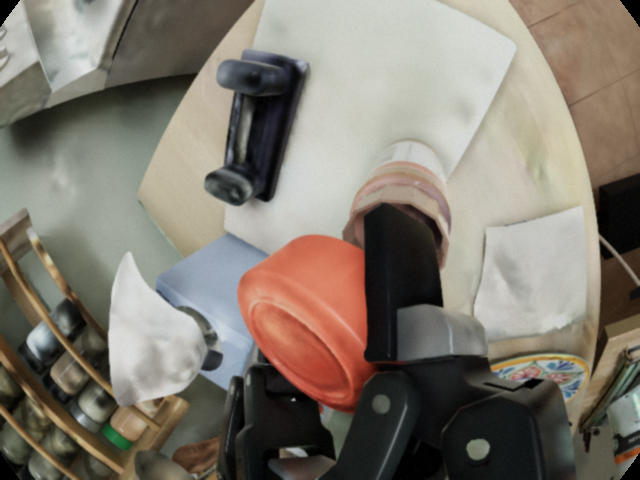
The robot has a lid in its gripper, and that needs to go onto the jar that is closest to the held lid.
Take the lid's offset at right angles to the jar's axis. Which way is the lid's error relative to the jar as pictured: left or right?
Left

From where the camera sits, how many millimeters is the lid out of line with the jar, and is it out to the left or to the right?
11.9 mm, to the left

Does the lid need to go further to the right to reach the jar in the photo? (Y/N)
Y

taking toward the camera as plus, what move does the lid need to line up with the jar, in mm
-0.9 mm

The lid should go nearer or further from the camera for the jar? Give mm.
Further, 0.9 mm.

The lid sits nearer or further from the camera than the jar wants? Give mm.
Nearer, 0.9 mm.

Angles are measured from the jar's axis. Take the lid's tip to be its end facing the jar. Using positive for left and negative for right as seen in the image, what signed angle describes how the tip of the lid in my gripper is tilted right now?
-18°
